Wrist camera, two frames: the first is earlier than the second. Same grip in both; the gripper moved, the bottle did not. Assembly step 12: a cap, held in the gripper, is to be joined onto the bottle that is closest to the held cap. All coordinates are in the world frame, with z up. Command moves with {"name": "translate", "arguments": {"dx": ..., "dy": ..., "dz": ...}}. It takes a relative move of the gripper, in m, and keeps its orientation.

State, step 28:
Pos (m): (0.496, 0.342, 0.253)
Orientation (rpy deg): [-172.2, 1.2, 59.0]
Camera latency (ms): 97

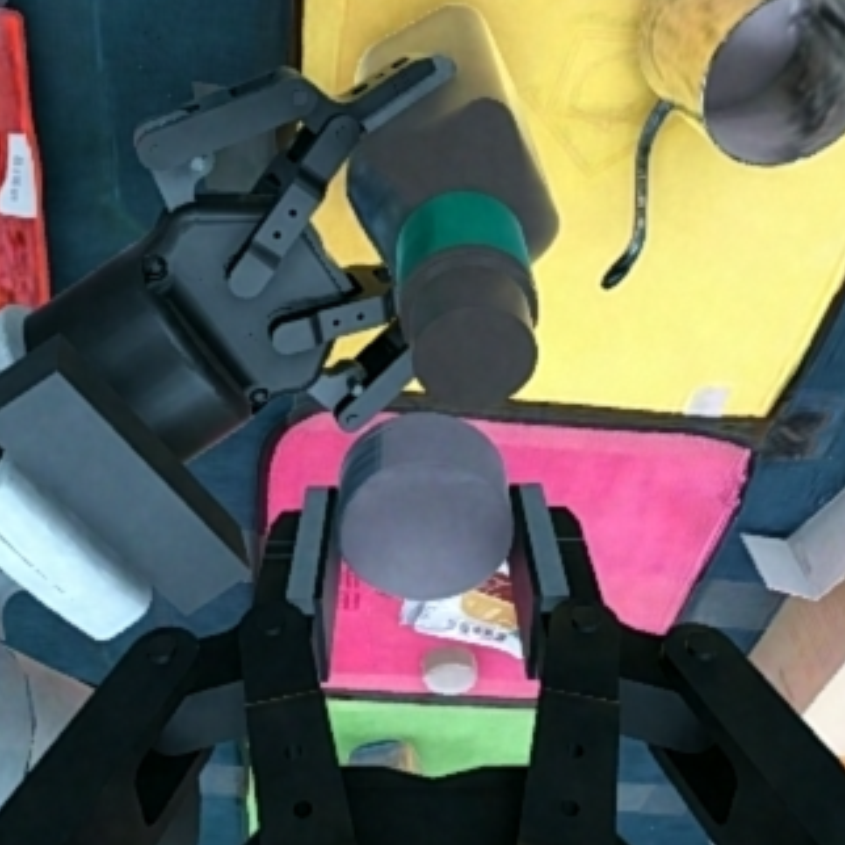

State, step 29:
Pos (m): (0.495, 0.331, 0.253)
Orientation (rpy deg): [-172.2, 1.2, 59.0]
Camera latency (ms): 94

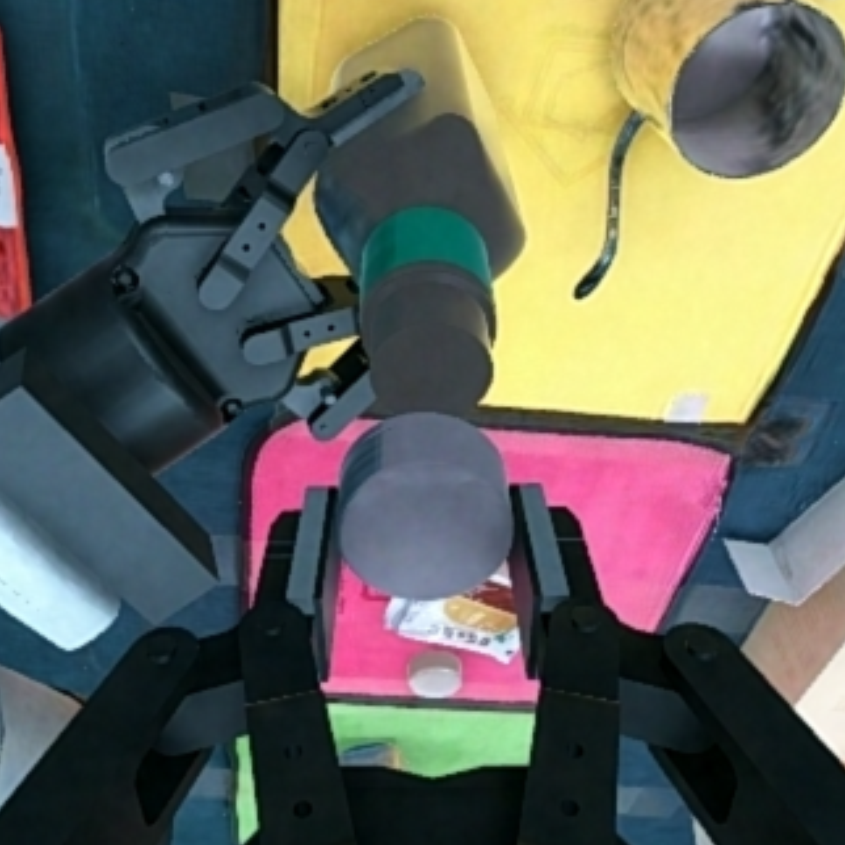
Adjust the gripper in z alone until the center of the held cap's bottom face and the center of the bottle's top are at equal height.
{"name": "translate", "arguments": {"dx": 0.000, "dy": 0.000, "dz": -0.028}}
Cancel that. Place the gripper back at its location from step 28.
{"name": "translate", "arguments": {"dx": 0.001, "dy": 0.011, "dz": 0.000}}
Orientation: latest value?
[-172.2, 1.2, 59.0]
